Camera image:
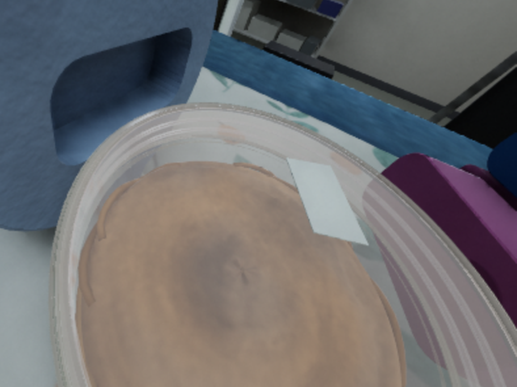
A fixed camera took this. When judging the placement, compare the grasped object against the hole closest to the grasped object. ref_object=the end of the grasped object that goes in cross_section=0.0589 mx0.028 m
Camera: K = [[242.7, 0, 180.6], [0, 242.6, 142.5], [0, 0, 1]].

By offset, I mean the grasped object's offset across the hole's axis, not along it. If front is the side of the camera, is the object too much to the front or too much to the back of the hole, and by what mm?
Too much to the back, 12.9 mm.
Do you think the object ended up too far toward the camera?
No
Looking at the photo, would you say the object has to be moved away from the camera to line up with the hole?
No
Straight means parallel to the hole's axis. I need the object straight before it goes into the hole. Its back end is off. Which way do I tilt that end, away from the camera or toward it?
Toward the camera.
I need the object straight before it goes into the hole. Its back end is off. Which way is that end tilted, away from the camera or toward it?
Away from the camera.
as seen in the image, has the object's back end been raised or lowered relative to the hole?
it's been raised.
